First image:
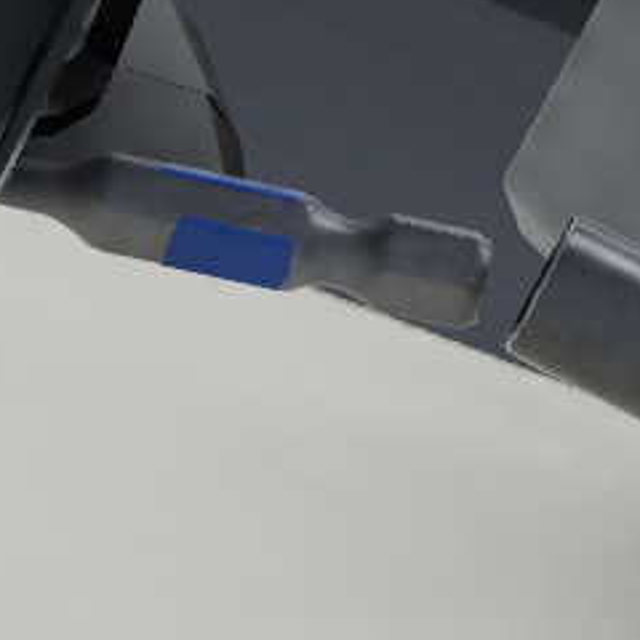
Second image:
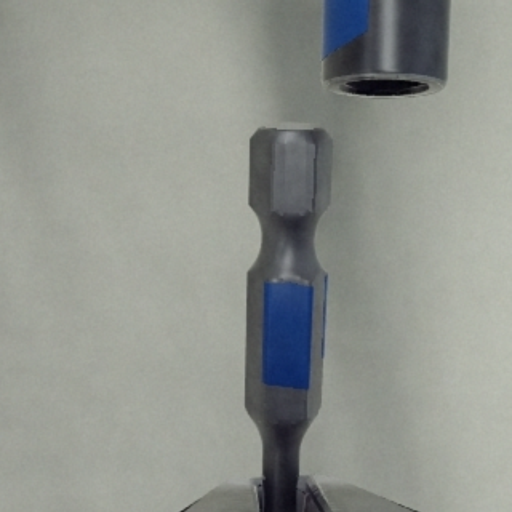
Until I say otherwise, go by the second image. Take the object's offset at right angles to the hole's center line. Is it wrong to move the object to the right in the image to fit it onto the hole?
No
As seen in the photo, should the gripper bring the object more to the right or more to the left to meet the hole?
It should bring it more to the right.
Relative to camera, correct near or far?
Near
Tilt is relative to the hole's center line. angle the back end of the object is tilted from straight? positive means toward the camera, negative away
-15.1°
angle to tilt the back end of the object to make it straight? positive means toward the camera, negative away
+15.1°
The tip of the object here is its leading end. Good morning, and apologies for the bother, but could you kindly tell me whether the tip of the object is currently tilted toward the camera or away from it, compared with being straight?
Toward
